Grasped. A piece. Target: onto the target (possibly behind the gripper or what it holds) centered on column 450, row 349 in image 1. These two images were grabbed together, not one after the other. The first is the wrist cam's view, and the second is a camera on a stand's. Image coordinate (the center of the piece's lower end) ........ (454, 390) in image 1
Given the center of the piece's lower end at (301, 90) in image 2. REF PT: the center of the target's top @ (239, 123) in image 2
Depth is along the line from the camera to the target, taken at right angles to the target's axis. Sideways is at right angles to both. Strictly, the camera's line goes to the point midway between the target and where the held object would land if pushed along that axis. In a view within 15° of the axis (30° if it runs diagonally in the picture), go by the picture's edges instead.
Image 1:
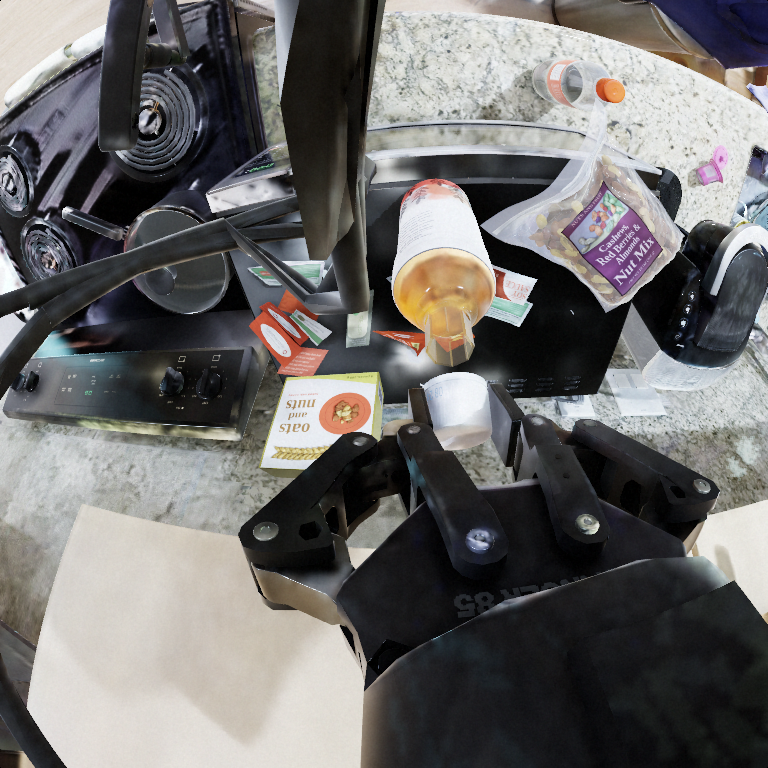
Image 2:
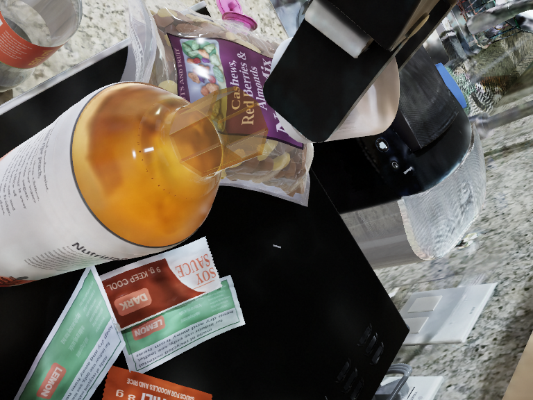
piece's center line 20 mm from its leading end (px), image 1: (458, 429)
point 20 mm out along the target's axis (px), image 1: (453, 377)
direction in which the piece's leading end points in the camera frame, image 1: [0.00, -0.86, 0.52]
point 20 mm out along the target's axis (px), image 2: (282, 102)
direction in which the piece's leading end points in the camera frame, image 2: [-0.78, 0.06, 0.62]
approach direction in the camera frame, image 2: [-0.68, 0.22, 0.70]
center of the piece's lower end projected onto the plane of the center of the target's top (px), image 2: (237, 121)
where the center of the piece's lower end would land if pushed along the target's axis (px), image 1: (449, 348)

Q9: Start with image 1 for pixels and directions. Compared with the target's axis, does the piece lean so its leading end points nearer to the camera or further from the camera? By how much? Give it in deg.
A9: nearer, 12 degrees

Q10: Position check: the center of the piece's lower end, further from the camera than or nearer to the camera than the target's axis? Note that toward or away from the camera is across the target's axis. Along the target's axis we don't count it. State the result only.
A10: nearer

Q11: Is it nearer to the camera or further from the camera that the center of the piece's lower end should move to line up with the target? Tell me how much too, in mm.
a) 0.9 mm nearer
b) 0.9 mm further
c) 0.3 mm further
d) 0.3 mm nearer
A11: b
